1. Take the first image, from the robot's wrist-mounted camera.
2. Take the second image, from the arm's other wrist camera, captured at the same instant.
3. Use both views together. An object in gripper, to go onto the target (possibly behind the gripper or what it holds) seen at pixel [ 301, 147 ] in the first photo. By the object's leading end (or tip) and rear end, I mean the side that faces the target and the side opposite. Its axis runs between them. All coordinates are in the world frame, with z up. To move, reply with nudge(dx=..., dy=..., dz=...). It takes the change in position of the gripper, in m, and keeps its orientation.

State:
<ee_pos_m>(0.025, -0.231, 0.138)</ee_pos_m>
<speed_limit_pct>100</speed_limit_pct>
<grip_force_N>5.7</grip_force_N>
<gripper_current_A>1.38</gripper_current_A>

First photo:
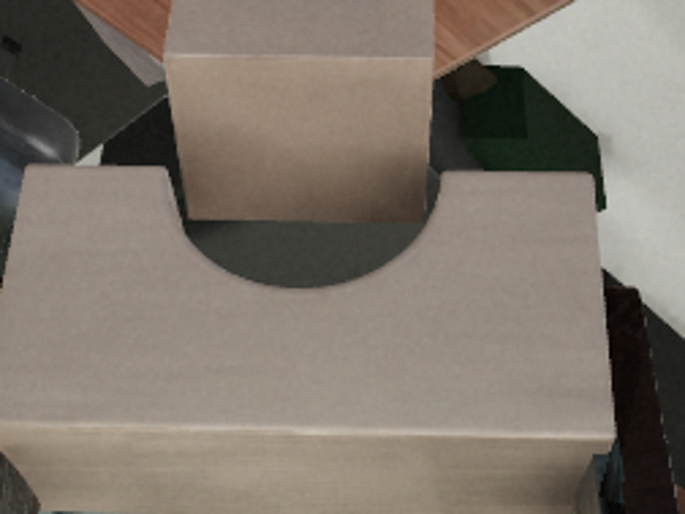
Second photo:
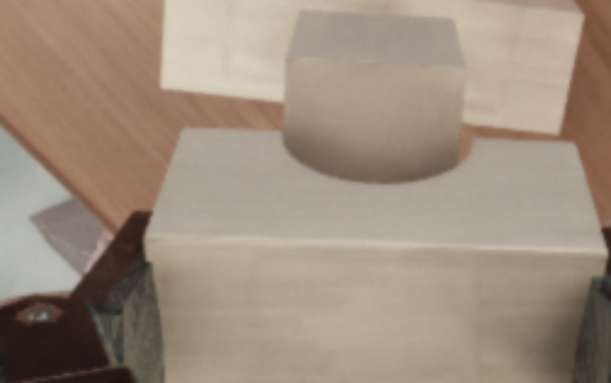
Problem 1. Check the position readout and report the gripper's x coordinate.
0.025 m
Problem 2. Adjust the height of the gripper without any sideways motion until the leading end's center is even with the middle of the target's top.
nudge(dx=0.000, dy=0.000, dz=-0.005)
